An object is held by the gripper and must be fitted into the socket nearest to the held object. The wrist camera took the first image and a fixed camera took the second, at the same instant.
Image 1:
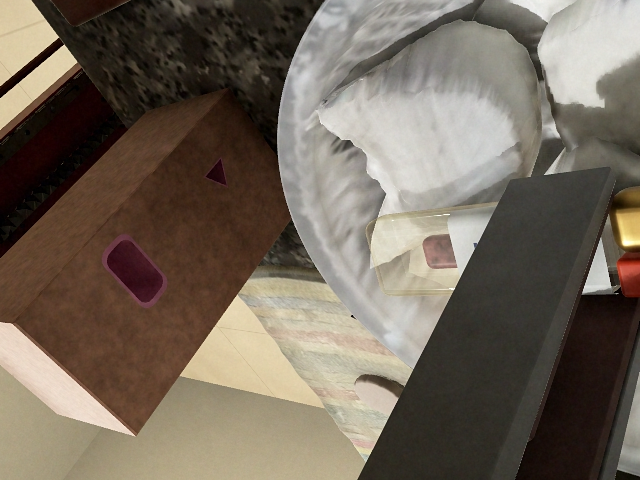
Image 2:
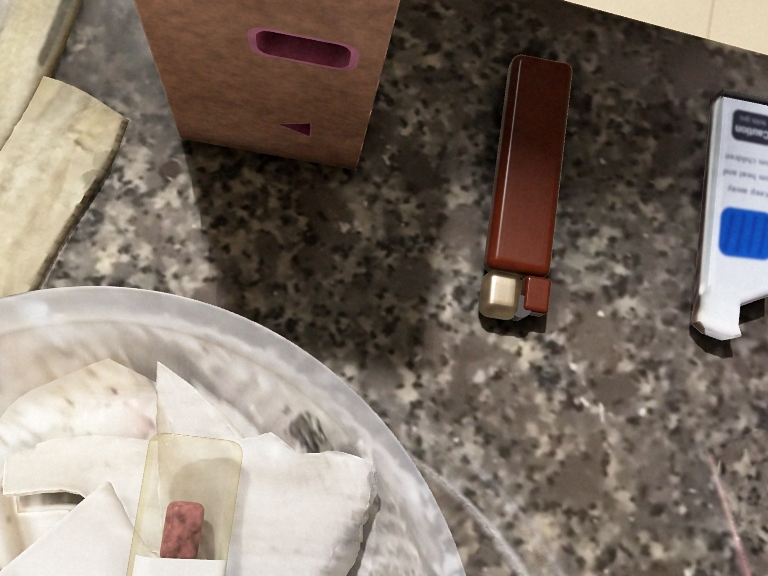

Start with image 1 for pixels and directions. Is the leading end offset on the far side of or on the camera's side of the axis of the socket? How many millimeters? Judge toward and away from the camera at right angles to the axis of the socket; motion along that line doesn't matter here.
far side, 15 mm
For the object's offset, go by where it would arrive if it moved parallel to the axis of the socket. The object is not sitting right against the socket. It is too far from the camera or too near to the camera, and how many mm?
Too far from the camera, by 15 mm.
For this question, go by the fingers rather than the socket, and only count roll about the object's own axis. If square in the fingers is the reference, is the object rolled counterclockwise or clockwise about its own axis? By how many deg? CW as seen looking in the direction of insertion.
clockwise, 27 degrees
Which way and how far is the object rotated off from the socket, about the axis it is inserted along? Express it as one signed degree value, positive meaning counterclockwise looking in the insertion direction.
-26°
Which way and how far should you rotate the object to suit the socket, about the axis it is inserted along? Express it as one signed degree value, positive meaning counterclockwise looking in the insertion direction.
+26°
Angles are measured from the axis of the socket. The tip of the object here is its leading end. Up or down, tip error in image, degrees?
Down 2°
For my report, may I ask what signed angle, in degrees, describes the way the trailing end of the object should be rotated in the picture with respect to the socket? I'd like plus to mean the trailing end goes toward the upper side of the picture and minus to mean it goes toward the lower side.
-2°
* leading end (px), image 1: (379, 256)
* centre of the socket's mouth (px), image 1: (135, 271)
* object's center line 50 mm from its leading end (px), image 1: (572, 244)
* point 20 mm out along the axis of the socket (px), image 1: (172, 271)
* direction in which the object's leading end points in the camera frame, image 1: [-0.72, 0.06, 0.69]
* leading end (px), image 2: (198, 436)
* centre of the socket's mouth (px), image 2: (303, 49)
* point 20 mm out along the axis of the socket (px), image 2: (288, 132)
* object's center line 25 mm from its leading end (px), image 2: (179, 553)
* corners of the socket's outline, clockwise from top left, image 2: (255, 28), (352, 47), (348, 69), (256, 52)
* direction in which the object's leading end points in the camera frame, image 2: [0.12, -0.98, 0.18]
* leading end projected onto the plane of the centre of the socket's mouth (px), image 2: (268, 67)
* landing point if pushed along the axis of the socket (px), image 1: (173, 260)
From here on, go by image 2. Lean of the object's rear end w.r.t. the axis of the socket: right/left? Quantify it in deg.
right, 2 degrees
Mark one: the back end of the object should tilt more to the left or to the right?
left
